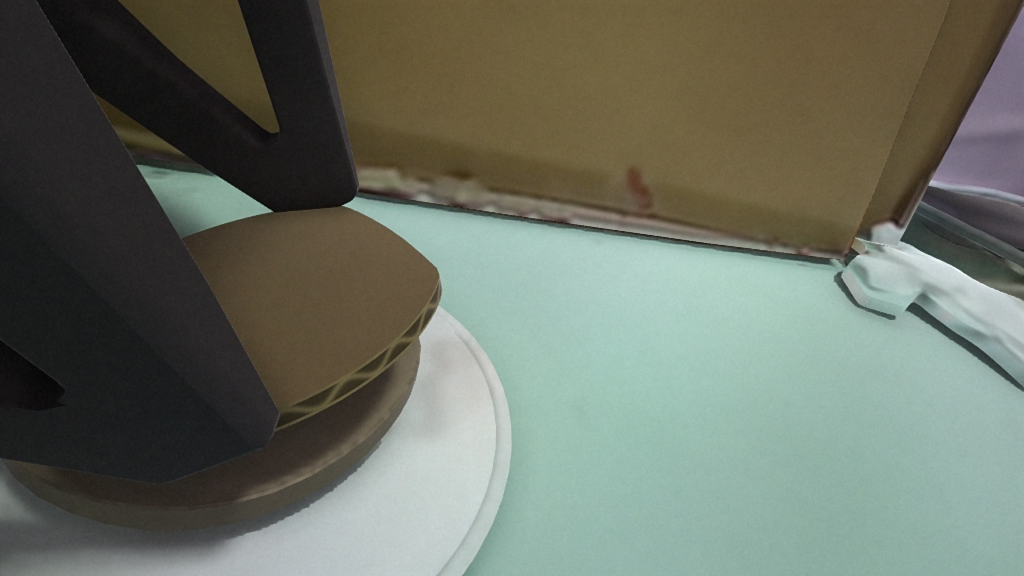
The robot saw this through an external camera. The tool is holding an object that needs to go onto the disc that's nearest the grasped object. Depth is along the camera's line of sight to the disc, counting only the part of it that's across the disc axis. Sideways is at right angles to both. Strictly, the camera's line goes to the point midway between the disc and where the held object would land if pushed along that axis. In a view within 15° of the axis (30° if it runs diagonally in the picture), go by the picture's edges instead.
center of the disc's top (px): (243, 343)
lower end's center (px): (261, 302)
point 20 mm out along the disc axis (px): (239, 233)
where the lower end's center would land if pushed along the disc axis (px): (261, 353)
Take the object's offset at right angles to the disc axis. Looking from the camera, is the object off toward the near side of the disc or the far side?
Near side
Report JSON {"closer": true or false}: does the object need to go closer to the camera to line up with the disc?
{"closer": false}
